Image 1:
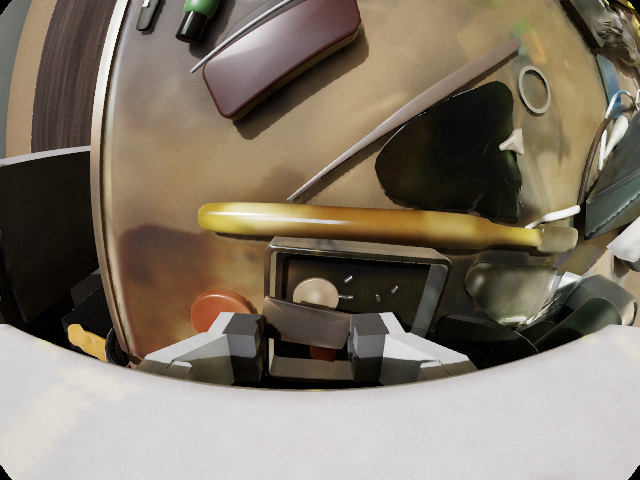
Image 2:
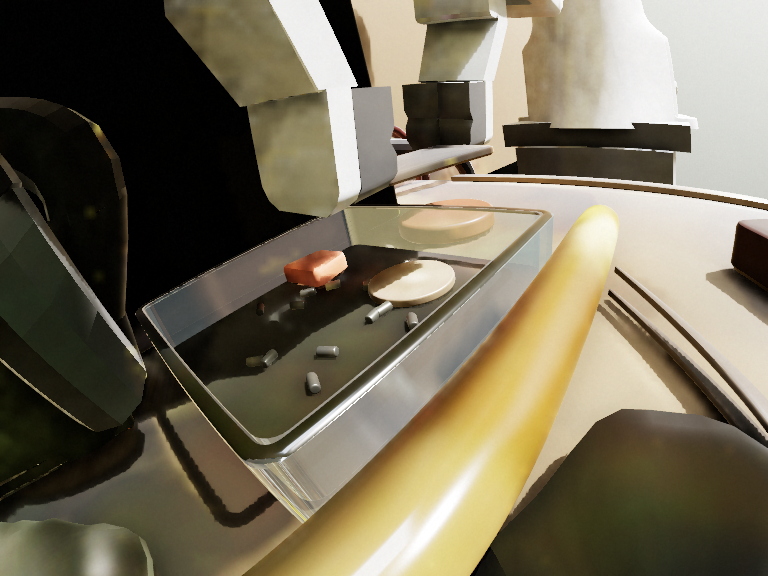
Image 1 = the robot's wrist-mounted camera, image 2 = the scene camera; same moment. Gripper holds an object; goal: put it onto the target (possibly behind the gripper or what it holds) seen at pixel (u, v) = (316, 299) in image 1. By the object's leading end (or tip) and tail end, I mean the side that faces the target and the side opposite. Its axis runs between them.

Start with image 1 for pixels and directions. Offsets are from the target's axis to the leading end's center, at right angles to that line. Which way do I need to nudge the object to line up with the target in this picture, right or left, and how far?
Right, 3.7 mm
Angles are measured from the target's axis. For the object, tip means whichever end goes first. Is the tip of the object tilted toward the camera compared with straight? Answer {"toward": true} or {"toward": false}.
{"toward": false}
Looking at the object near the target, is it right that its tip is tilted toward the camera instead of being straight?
No
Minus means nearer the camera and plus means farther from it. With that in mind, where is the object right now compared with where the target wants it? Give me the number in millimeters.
-5.7 mm
